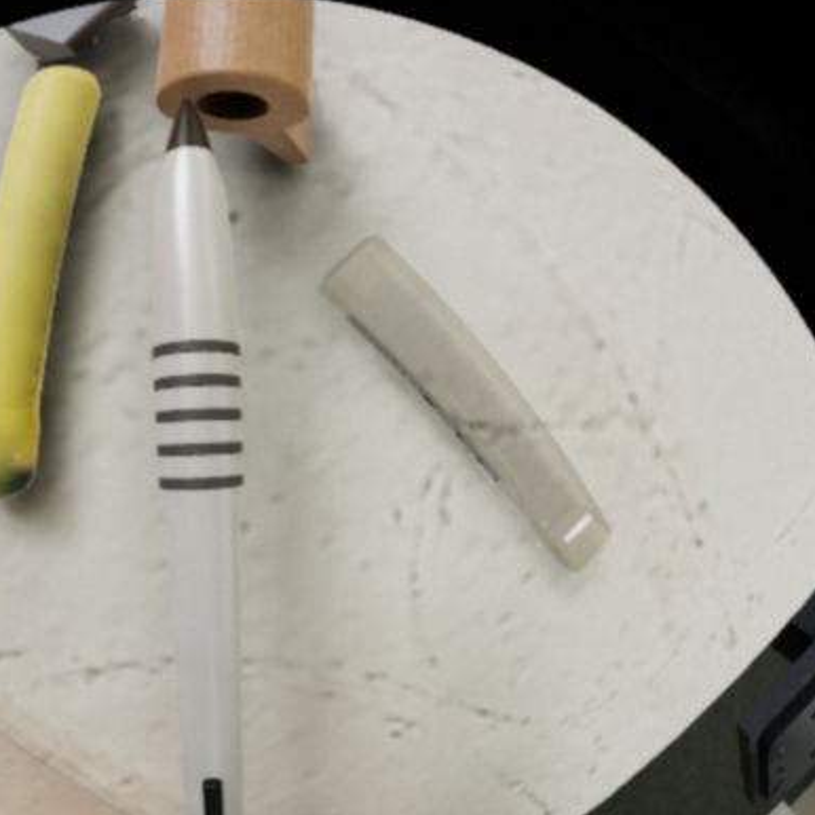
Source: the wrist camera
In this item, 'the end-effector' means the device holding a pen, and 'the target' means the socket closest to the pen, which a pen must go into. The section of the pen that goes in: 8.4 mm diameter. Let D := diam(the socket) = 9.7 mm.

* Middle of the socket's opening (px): (232, 106)
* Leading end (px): (186, 99)
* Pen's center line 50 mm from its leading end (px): (199, 456)
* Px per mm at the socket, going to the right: 7.6
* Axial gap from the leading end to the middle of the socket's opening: 1.6 mm
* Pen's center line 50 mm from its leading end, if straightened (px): (165, 452)
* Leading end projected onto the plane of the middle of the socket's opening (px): (187, 89)
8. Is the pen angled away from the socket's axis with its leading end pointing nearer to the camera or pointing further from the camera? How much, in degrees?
Further, 6 degrees
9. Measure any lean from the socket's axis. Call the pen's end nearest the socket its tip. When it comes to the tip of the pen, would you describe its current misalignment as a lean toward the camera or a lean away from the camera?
Away
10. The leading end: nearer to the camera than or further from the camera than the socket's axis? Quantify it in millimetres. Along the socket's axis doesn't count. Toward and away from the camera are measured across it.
Nearer, 4.6 mm
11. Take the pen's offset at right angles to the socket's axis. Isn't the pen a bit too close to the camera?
Yes
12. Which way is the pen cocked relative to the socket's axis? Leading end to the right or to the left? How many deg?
Left, 5 degrees
